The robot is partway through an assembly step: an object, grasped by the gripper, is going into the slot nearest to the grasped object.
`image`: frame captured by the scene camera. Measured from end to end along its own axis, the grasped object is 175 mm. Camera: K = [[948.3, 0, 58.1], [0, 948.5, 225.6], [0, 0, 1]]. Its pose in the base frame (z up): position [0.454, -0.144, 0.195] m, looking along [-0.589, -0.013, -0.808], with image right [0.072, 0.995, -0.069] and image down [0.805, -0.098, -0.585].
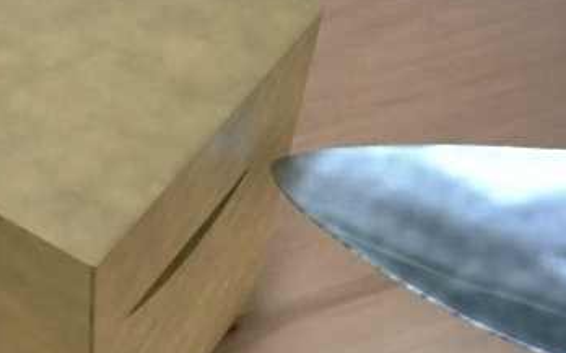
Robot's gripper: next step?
Swing the object's tail end 7.0 degrees toward the bottom of the picture and 3.6 degrees away from the viewer, pivoting on its leading end. Shift the object 19.1 mm toward the bottom of the picture and 11.2 mm toward the viewer. Then guide it straight in.

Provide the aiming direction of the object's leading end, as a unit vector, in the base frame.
[-0.59, -0.80, -0.12]

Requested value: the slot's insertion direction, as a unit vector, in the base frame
[-0.64, -0.76, 0.00]

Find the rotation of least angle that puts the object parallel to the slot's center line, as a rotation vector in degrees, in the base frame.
[-5, 4, -4]

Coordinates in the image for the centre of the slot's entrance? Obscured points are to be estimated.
[189, 247]

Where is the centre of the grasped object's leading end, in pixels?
[270, 163]

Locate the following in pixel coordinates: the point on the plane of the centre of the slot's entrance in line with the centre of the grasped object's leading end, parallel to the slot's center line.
[255, 156]

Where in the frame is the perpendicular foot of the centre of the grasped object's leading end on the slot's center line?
[206, 255]
